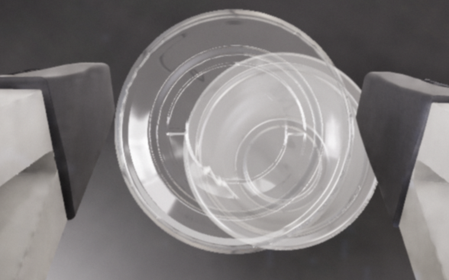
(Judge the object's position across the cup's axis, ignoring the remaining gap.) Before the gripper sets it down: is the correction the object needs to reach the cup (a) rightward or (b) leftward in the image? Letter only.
a
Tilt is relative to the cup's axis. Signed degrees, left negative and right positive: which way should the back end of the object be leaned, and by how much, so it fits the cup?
-5°
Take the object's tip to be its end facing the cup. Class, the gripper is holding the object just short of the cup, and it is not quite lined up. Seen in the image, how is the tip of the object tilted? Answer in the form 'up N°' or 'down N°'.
up 9°
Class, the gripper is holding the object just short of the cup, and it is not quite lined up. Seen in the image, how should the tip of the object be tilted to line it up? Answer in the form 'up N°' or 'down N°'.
down 9°
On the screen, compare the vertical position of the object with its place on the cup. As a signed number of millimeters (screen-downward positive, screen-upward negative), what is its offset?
-1.7 mm
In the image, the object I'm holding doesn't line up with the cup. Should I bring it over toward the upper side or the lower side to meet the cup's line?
lower
